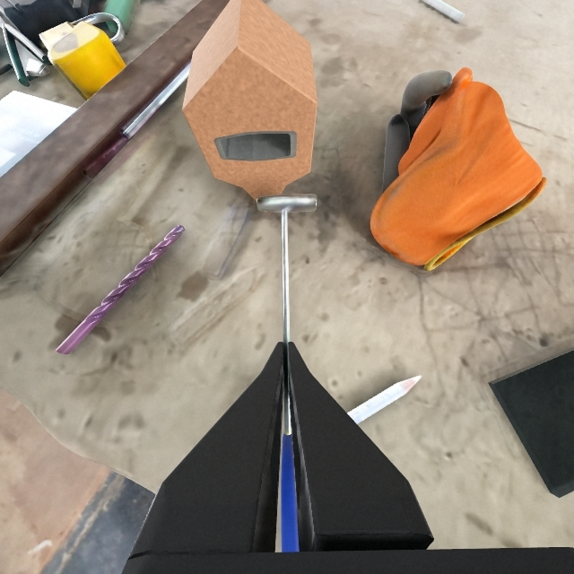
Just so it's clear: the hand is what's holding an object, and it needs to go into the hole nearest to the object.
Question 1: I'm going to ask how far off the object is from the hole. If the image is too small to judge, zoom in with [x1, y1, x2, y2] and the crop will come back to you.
[90, 60, 430, 400]
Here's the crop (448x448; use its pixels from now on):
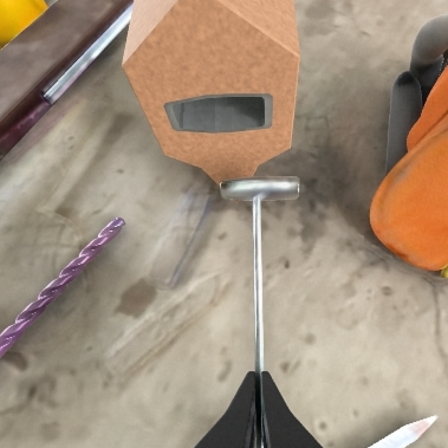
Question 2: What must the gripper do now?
Swing the object's back end 9° to the near side, pivoting on its leading end. Shift the object 18.6 mm left and 12.5 mm to the near side. Then guide it straight in.
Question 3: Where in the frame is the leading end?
x=259, y=178
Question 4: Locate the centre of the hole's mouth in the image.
x=220, y=114
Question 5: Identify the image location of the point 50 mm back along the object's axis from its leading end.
x=262, y=276
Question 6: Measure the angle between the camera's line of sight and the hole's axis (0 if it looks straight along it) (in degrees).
36°
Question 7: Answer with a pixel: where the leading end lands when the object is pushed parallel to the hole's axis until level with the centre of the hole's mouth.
x=258, y=140
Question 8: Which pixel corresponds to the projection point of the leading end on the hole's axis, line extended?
x=219, y=155
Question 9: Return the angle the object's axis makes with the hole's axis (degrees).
9°
